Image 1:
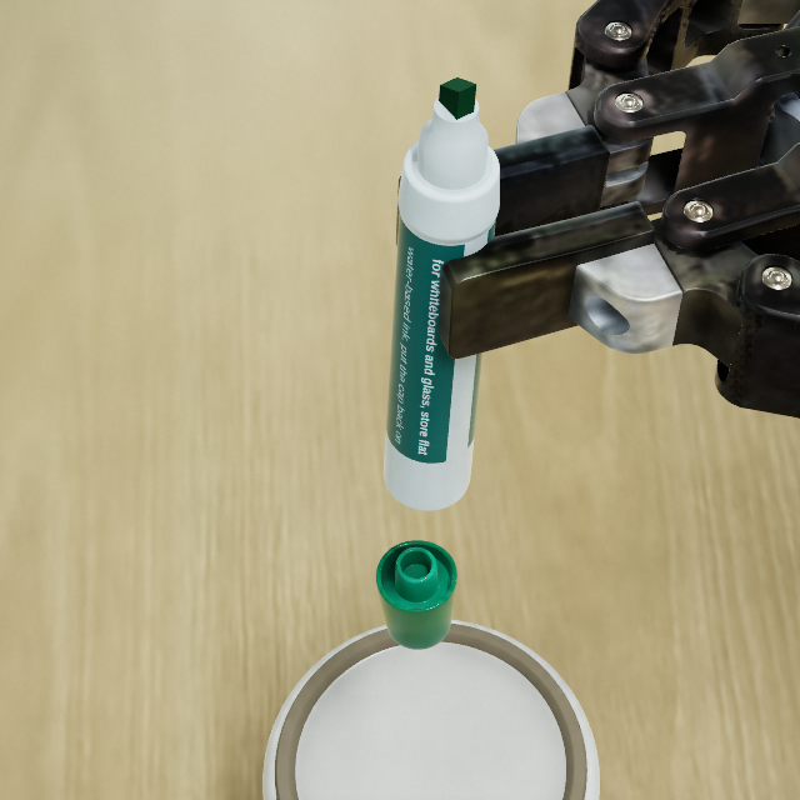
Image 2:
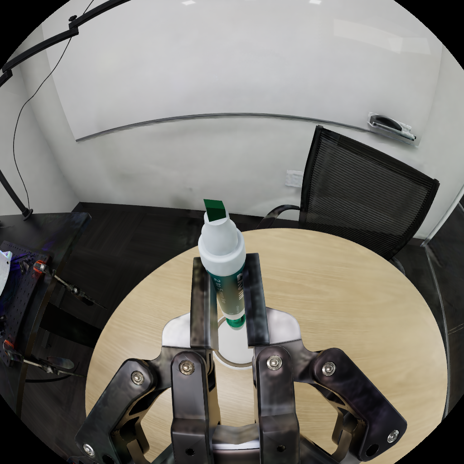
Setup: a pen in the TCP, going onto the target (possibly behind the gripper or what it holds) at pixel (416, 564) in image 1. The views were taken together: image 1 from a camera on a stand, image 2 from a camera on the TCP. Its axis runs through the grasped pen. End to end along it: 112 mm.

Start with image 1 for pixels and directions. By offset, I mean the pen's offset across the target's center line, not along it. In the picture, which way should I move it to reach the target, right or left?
left
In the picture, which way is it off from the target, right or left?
right
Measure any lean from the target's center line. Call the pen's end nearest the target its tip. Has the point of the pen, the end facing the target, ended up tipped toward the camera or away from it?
Toward the camera
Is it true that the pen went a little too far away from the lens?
Yes
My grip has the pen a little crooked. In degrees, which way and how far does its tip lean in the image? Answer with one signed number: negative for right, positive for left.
3.5°
